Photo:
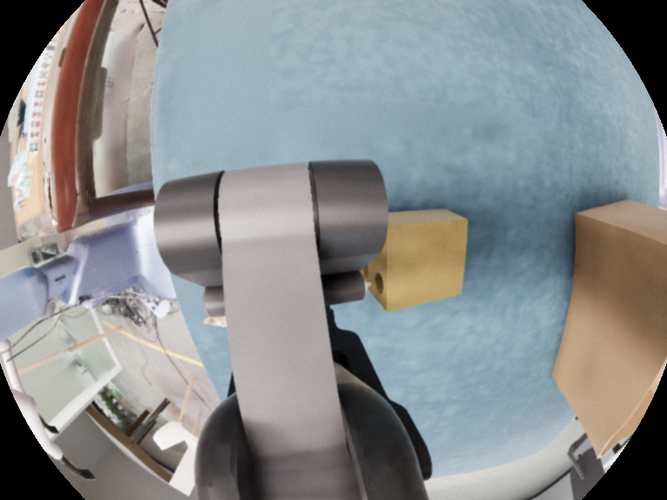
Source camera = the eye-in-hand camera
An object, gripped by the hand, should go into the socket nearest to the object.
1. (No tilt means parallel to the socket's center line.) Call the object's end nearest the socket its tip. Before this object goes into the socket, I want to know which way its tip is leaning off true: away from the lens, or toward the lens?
Away from the lens
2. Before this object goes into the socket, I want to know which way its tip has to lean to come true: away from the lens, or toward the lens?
Toward the lens
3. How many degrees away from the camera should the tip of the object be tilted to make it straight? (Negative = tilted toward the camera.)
-12°
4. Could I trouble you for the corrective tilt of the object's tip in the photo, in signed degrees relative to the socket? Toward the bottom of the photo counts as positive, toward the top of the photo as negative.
+5°
